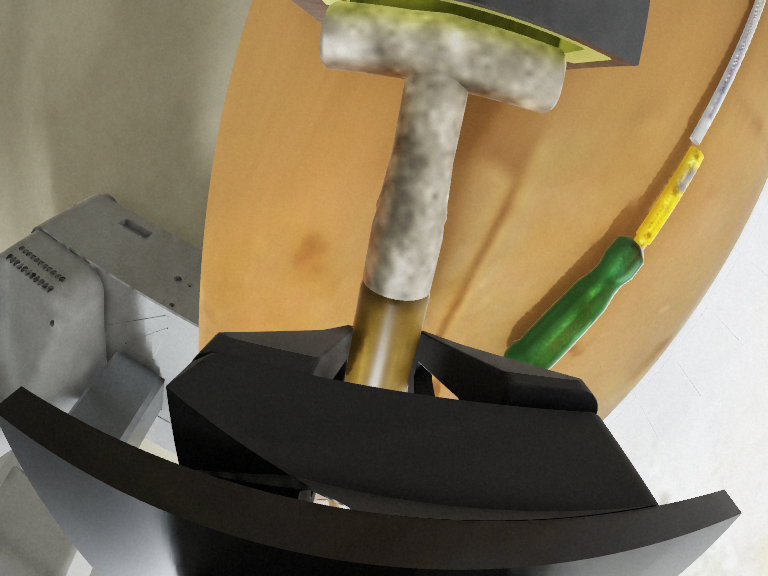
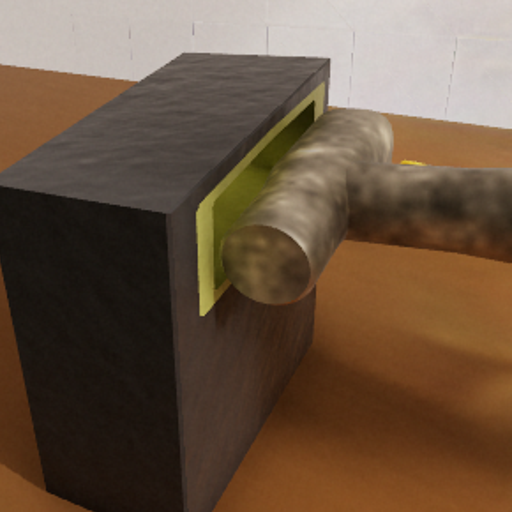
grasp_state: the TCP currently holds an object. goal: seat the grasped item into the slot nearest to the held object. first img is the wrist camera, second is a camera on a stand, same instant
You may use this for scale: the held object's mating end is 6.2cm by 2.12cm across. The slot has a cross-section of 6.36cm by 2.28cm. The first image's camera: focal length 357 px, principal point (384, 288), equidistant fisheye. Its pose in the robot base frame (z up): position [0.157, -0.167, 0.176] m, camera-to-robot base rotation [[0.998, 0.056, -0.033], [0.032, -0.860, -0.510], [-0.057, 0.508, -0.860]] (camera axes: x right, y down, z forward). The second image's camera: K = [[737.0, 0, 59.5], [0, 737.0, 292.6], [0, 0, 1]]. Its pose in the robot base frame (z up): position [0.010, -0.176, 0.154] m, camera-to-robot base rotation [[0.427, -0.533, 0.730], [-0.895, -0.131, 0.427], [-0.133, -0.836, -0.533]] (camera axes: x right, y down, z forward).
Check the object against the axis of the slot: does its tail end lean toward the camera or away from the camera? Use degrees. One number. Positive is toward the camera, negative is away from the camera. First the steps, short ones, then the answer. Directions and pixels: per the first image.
Leading end at (450, 16)
50 mm back along its center line: (416, 187)
If it were straight, that would be at (414, 185)
The difference has a component of 1.9 px toward the camera
At about 0.82 px/mm, that's 1.9 / 0.82 = 2.3 mm
Its tail end leans asin(2.3 / 50) = 3° that way, so its leading end points away from the camera
=> +3
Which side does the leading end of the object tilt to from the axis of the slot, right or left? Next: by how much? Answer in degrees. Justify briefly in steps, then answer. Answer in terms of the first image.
Leading end at (450, 16)
50 mm back along its center line: (416, 187)
If it were straight, that would be at (414, 185)
The difference has a component of 2.7 px right
At about 3.52 px/mm, that's 2.7 / 3.52 = 0.8 mm
Its tail end leans asin(0.8 / 50) = 1° that way, so its leading end points left
=> left, 1 degree
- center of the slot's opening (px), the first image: (462, 16)
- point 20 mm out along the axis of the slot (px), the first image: (447, 83)
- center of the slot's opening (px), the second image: (269, 186)
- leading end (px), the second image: (267, 193)
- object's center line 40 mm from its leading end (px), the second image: (460, 210)
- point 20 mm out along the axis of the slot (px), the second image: (357, 198)
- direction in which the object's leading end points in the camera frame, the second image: [-0.82, -0.16, 0.55]
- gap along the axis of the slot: 0.7 mm
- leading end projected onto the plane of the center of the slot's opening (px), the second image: (264, 193)
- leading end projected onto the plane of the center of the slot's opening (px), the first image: (450, 14)
